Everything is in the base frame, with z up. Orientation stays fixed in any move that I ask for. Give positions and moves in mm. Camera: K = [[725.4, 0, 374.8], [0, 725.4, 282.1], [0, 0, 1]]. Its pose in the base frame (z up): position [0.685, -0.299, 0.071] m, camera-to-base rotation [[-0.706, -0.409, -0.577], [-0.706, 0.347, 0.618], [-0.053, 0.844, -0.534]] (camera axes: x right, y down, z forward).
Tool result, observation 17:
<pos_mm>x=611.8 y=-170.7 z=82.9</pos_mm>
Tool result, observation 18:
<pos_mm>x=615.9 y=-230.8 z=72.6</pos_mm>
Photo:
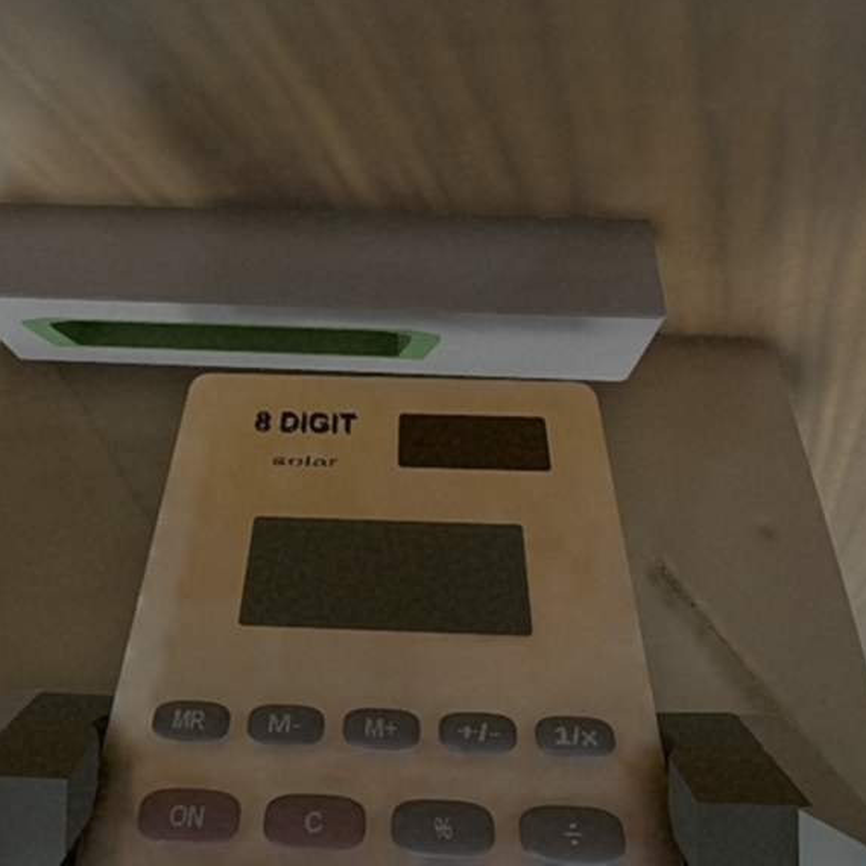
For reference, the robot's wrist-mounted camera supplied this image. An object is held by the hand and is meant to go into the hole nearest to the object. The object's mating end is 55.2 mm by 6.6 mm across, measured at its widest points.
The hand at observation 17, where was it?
x=611.8 y=-170.7 z=82.9
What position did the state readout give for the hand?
x=615.9 y=-230.8 z=72.6
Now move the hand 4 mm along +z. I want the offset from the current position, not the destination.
x=0.0 y=0.0 z=4.0
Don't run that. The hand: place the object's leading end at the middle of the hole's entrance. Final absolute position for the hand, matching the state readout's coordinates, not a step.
x=627.2 y=-205.5 z=61.6
